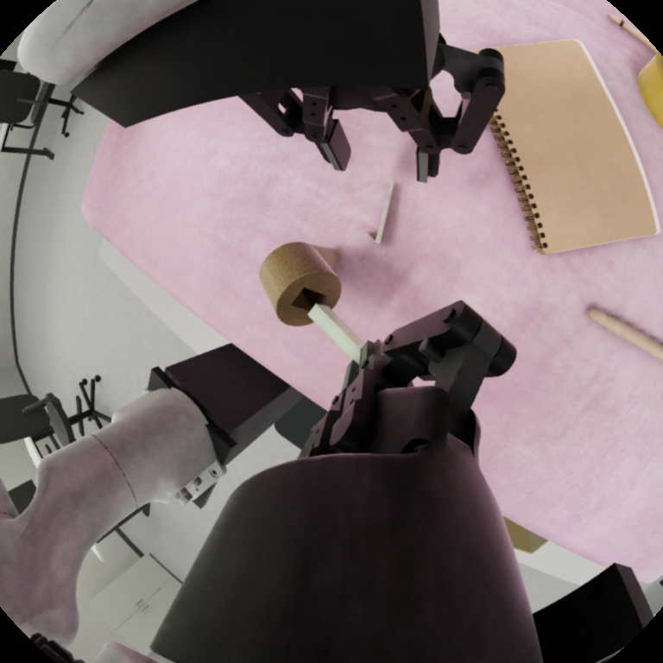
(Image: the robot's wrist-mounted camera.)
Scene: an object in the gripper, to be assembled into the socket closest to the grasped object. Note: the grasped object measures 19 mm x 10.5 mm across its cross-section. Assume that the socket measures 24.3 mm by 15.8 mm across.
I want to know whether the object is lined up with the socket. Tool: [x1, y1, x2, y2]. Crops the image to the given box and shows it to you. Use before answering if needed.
[280, 270, 380, 370]
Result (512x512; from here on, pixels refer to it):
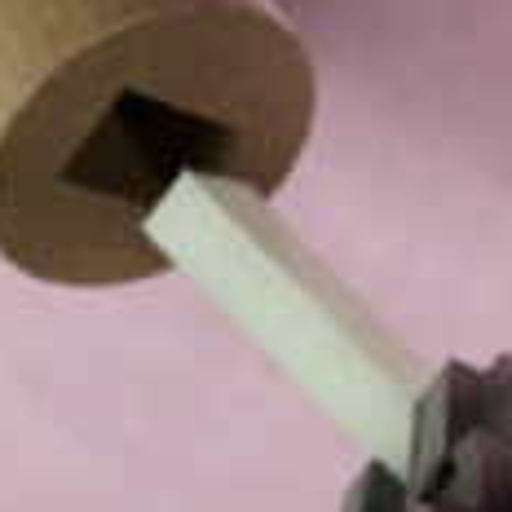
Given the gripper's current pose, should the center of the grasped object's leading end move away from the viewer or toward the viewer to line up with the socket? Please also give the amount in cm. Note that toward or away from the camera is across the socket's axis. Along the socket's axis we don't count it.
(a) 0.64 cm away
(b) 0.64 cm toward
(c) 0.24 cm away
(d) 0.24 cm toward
b
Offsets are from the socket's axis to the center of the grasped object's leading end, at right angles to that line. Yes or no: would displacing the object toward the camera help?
Yes
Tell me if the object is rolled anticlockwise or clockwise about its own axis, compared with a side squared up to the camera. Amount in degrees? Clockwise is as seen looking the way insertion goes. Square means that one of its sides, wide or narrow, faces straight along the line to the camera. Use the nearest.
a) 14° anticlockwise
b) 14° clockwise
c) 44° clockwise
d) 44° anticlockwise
a
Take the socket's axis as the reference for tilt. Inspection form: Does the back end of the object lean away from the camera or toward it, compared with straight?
The back end leans 13° away from the camera.
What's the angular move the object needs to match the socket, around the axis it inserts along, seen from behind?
5 degrees counterclockwise
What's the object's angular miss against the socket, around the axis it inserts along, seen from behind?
5 degrees clockwise
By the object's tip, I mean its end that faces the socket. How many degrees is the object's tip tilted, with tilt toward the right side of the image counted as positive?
-13°
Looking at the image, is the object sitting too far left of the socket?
No
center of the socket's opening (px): [155, 156]
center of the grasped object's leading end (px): [197, 205]
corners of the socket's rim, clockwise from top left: [124, 88], [251, 135], [183, 217], [55, 179]
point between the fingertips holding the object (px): [468, 489]
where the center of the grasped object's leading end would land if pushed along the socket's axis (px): [178, 177]
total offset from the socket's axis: 0.65 cm
